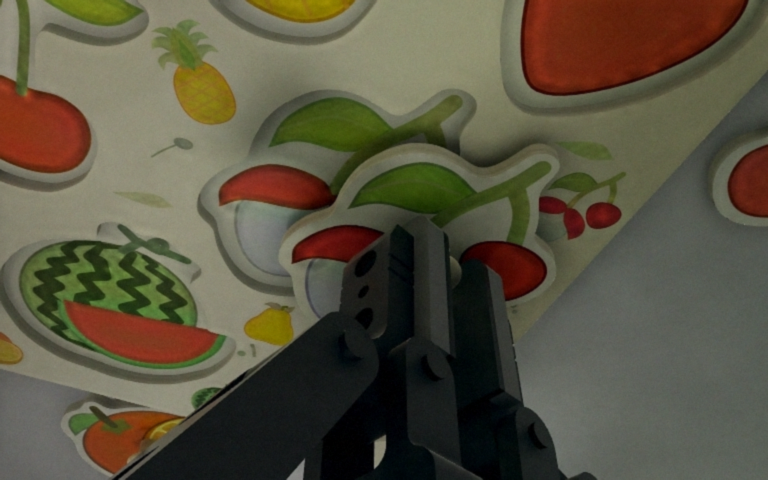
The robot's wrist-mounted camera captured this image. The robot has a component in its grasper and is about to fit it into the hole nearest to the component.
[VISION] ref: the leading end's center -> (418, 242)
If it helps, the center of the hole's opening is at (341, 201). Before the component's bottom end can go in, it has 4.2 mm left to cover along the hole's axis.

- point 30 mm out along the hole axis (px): (331, 295)
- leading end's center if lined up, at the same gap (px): (340, 212)
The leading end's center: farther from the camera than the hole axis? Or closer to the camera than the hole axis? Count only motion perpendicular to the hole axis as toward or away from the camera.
farther
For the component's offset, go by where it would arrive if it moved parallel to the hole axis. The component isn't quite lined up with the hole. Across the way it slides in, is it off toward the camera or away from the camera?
away
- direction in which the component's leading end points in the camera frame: [0.04, -0.68, 0.73]
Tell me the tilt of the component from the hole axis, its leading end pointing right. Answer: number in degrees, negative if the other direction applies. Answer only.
1
